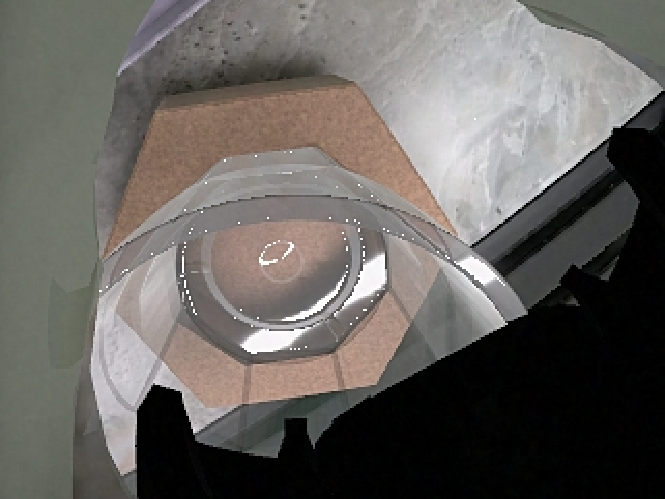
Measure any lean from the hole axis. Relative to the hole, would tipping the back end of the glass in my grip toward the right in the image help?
Yes
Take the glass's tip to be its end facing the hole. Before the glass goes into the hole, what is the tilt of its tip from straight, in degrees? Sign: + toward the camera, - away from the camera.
-2°
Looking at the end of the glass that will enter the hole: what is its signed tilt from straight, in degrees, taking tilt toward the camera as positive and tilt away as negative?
-2°
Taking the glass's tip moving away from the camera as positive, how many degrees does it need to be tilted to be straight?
-2°
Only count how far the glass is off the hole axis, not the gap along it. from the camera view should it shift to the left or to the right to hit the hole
to the left
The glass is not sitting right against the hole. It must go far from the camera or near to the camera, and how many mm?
Far from the camera, by 3.5 mm.
